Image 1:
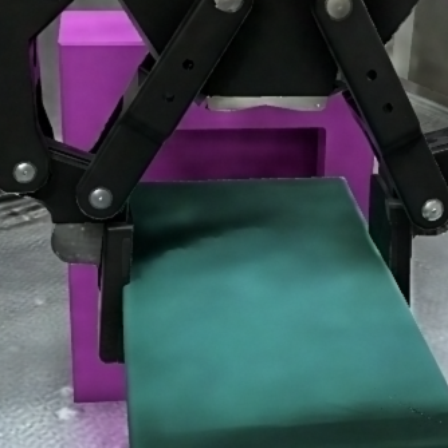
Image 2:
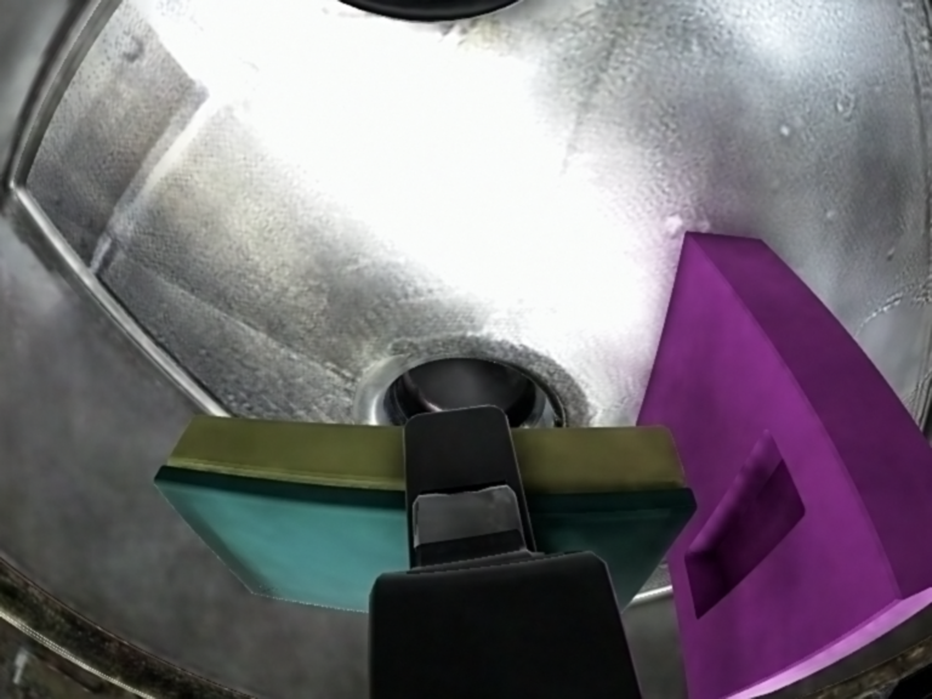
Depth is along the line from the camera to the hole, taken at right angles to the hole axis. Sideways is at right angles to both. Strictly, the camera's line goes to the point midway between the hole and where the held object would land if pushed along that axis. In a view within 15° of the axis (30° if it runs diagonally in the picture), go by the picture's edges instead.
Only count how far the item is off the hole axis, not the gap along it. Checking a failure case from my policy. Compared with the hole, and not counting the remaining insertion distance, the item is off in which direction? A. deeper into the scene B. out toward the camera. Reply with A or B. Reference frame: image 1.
A

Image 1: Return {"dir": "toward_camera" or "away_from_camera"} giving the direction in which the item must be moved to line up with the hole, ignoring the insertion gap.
{"dir": "toward_camera"}

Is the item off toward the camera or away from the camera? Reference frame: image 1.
away from the camera
